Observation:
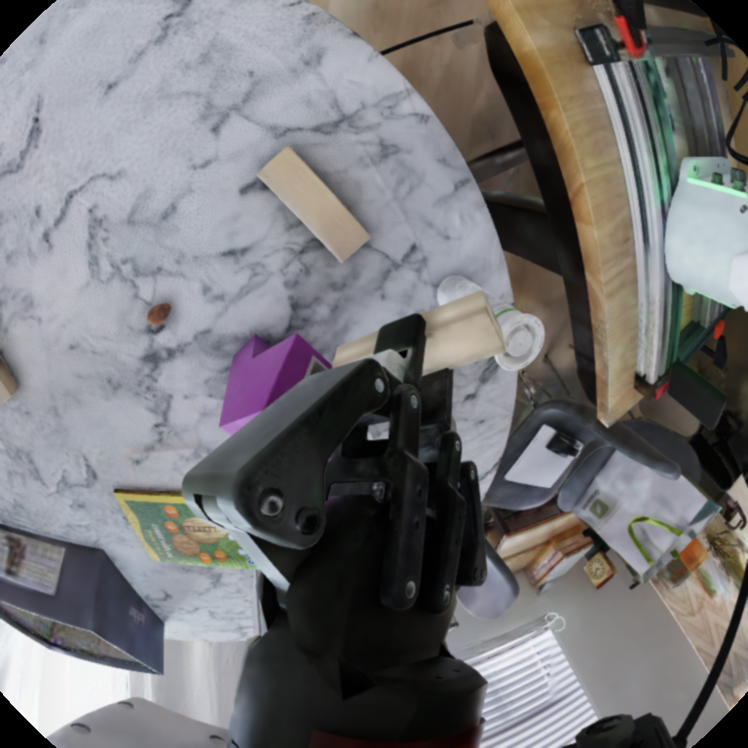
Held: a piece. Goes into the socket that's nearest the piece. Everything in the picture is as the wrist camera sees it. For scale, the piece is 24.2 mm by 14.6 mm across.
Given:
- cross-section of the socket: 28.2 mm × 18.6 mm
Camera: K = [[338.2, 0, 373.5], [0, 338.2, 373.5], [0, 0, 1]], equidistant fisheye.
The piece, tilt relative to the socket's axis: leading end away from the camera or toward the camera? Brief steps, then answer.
If it were straight, the piece would be seen about 53° from end-on
It's seen about 57° from end-on
Its rear end leans 57 - 53 = 4° away from the camera, so its leading end points toward the camera
Answer: Toward
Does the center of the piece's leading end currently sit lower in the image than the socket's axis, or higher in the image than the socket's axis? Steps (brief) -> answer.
Leading end at [349, 372], socket at [328, 389]
Gap along the axis ≈ 15.3 mm
Pushed straight in, it lands at [327, 380]
Its miss has a component of 8.8 px up in the image
Scale that way ≈ 1.91 px/mm
Offset = 8.8 / 1.91 = 4.6 mm
Answer: Higher
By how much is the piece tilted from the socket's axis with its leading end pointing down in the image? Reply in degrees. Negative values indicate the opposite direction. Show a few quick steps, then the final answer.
Leading end at [349, 372]
50 mm back along its center line: [441, 340]
If it were straight, that would be at [437, 338]
The difference has a component of 2.8 px down in the image
At about 2.34 px/mm, that's 2.8 / 2.34 = 1.2 mm
Its rear end leans asin(1.2 / 50) = 1° that way, so its leading end points up in the image
Answer: -1
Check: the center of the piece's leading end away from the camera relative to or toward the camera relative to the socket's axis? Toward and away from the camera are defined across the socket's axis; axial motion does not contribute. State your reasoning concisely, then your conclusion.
Leading end at [349, 372], socket at [328, 389]
Gap along the axis ≈ 15.3 mm
Pushed straight in, it lands at [327, 380]
Its miss has a component of 1.9 px away from the camera
Scale that way ≈ 1.26 px/mm
Offset = 1.9 / 1.26 = 1.5 mm
Answer: Away
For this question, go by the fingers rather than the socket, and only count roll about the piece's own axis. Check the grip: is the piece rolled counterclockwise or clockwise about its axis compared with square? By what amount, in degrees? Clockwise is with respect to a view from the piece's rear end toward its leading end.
Clockwise, 1 deg
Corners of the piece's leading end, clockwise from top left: [337, 346], [364, 374], [361, 397], [331, 369]
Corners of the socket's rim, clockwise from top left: [315, 360], [349, 390], [342, 418], [304, 388]
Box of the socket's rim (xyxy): [304, 360, 349, 418]
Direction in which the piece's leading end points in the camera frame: [-0.83, 0.28, 0.49]
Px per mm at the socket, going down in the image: 1.9
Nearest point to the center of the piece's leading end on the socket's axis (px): [350, 381]
